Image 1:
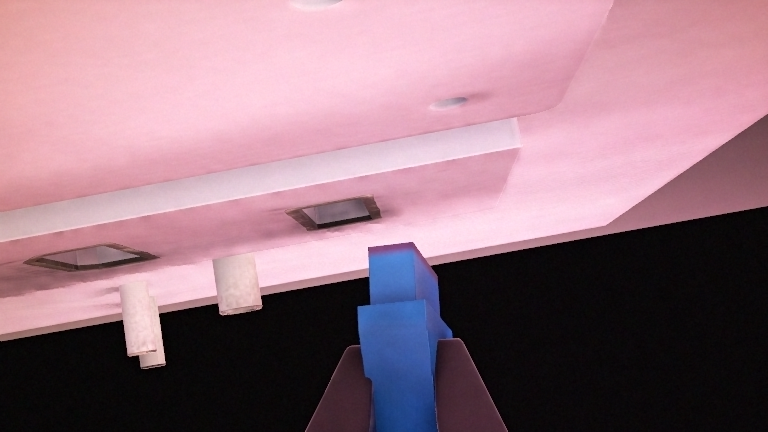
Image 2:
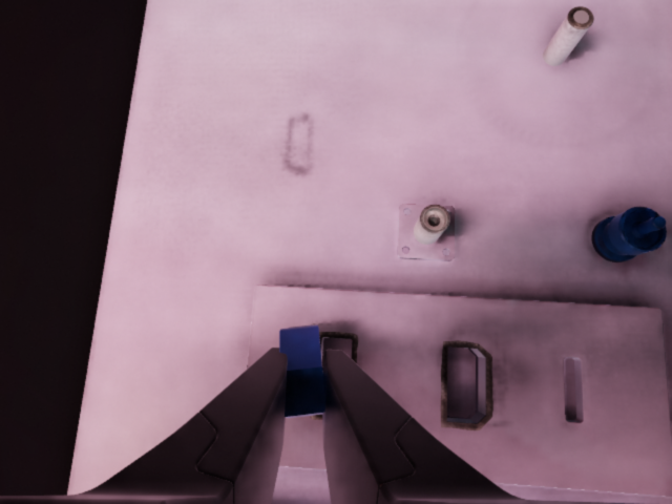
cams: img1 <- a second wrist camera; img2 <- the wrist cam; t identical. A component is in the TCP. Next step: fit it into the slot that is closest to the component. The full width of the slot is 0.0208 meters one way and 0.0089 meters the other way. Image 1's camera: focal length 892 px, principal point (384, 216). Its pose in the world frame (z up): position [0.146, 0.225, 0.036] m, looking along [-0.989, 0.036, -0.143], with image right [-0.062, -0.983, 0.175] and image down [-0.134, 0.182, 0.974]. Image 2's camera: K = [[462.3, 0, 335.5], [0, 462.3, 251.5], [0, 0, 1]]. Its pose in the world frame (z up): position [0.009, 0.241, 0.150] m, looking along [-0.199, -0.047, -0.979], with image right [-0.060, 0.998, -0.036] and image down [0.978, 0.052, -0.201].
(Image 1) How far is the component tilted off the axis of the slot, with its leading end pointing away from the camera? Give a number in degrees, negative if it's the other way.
+11.9
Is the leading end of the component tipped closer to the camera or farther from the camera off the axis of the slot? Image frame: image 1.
farther
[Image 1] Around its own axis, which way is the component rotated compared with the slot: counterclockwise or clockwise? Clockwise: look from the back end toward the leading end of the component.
counterclockwise
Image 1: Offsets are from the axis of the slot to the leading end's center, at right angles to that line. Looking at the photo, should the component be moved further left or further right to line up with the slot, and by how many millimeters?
Further left, 8.5 mm
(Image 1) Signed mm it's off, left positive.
-8.5 mm
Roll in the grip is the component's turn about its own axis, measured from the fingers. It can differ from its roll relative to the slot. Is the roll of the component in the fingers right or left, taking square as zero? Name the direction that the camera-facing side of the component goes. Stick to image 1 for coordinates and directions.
left
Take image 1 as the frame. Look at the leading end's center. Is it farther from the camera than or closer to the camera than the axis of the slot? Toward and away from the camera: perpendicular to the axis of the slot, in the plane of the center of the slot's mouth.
farther
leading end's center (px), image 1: (404, 262)
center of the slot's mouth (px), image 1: (337, 214)
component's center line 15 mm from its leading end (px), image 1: (410, 362)
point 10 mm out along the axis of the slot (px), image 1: (349, 282)
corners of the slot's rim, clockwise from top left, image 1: (297, 210), (361, 198), (372, 218), (317, 228)
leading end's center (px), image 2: (303, 360)
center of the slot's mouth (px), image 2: (334, 375)
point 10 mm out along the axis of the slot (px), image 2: (333, 377)
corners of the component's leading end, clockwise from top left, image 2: (287, 327), (312, 324), (318, 392), (294, 395)
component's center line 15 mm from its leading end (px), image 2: (303, 376)
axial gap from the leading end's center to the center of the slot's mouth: 0.0083 m
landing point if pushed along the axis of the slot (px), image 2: (306, 359)
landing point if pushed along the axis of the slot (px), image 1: (394, 208)
